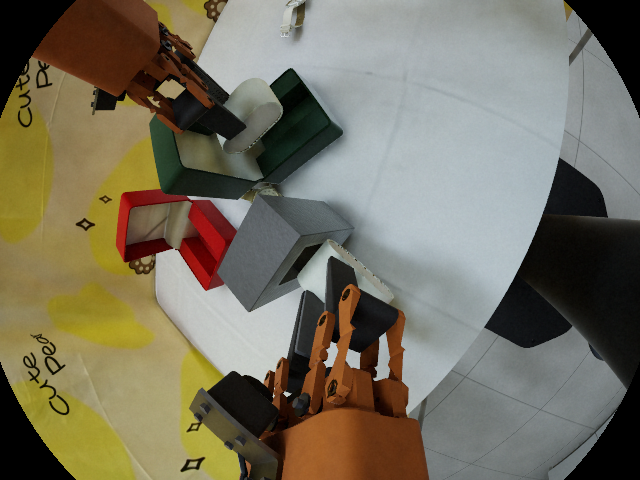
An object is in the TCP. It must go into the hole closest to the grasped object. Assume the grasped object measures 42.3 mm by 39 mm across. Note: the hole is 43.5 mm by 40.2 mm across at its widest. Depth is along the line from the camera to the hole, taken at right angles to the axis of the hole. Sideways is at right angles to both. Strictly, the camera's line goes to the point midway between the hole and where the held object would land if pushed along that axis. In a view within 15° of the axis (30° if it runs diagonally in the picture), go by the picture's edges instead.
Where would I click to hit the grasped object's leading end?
(313, 256)
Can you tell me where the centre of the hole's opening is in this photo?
(303, 263)
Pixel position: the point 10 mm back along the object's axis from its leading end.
(321, 264)
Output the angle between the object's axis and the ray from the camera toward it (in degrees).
75
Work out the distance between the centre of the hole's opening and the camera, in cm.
20.1 cm
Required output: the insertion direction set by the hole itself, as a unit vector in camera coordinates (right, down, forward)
[-0.70, -0.65, 0.28]
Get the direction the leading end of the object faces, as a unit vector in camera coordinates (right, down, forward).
[-0.71, -0.64, 0.28]
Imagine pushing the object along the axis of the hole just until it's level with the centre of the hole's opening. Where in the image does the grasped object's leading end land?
(313, 256)
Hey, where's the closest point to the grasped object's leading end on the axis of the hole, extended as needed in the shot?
(303, 263)
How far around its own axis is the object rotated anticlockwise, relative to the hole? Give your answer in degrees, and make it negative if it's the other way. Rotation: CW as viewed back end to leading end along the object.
-9
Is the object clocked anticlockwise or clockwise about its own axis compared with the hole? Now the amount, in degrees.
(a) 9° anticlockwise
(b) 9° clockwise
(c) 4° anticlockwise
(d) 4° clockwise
b
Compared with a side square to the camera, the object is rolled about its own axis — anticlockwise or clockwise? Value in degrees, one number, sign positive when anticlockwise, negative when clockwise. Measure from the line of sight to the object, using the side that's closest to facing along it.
+16
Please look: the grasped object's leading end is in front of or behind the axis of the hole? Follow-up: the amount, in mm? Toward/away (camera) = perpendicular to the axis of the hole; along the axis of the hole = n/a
Can't tell exactly from this view: probably between 2.0 mm behind and 16.0 mm behind. A closer look or another angle would help.
